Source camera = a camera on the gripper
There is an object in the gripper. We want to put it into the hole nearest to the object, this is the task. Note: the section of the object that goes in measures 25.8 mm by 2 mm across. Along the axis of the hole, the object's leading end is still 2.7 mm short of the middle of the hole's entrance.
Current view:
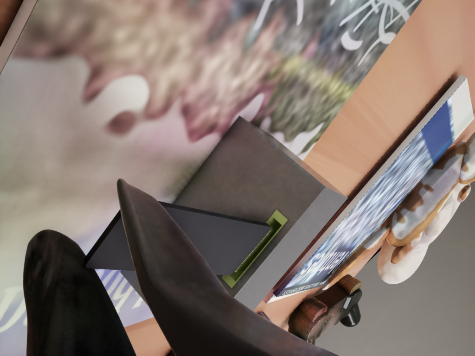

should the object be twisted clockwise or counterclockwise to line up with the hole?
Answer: counterclockwise

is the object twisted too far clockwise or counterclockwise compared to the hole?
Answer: clockwise

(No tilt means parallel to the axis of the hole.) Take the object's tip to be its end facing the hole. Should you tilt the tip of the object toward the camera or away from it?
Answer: away

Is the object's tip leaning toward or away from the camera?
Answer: It's leaning toward the camera.

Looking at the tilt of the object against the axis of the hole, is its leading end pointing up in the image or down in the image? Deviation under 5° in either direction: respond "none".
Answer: none

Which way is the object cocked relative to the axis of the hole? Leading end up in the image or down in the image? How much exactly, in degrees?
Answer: down, 3.7°

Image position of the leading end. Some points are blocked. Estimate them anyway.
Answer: [250, 249]

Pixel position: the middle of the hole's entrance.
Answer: [253, 249]

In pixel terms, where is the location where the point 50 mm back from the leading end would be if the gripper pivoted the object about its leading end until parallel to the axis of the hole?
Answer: [182, 249]

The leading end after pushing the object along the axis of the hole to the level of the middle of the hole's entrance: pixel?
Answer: [253, 249]
